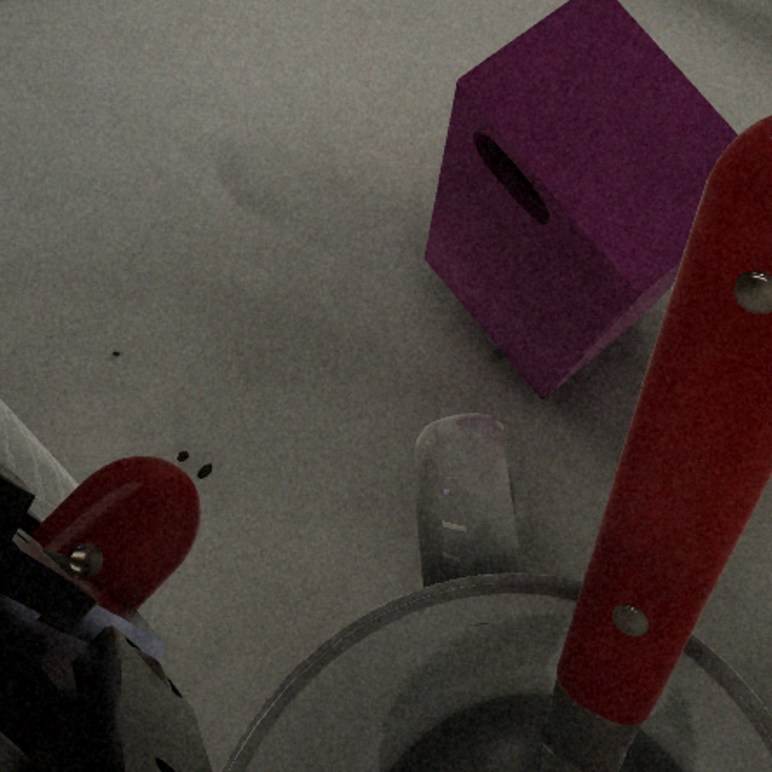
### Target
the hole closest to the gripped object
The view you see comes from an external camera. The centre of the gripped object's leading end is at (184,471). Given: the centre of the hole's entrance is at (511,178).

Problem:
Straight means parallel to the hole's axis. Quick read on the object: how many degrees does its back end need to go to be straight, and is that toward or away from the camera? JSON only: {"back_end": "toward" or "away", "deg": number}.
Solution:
{"back_end": "away", "deg": 5}
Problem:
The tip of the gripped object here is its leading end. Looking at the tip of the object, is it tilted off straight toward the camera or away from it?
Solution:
Away
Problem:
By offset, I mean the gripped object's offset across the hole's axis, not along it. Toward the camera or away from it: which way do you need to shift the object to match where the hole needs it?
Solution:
Away
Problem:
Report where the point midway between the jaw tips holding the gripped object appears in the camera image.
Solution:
(43,629)
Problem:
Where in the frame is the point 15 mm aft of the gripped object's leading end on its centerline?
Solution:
(103,551)
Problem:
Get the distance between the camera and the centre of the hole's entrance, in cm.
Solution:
18.8 cm
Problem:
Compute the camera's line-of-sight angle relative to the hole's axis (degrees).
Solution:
72°
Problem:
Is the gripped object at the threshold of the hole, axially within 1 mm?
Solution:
No
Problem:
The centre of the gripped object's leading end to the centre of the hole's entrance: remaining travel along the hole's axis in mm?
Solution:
67.1 mm
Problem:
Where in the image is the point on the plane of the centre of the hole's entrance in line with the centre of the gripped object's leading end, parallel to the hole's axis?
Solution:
(533,203)
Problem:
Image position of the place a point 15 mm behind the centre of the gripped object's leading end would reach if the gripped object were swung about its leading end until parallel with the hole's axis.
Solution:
(94,540)
